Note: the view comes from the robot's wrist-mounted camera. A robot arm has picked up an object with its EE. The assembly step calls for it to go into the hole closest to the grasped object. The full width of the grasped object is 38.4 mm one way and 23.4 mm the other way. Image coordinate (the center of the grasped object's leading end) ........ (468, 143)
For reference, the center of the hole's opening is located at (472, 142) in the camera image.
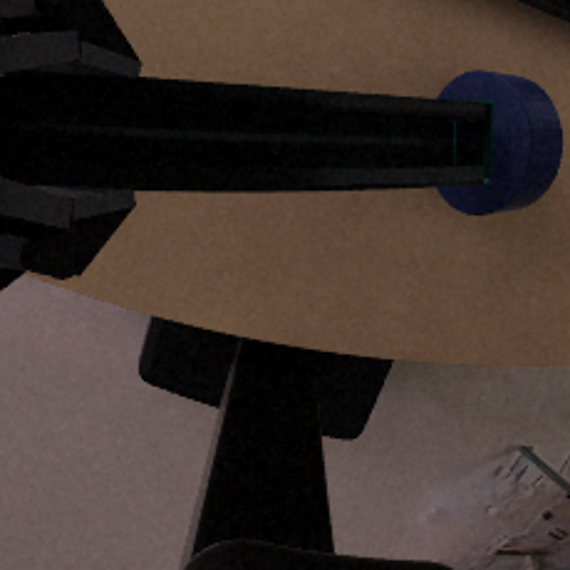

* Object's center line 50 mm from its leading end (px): (380, 142)
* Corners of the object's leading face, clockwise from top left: (452, 105), (484, 102), (484, 185), (451, 182)
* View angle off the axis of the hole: 42°
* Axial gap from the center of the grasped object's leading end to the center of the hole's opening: 11.9 mm
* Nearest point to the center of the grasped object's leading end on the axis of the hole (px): (456, 142)
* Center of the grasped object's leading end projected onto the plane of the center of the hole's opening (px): (483, 143)

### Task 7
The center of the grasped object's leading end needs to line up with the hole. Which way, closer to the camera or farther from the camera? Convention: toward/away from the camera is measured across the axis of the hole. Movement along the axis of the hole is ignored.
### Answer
Farther

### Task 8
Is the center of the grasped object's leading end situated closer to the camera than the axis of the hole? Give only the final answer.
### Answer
Yes

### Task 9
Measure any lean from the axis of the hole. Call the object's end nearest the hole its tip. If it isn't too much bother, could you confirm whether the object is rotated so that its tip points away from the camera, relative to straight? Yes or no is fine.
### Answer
No
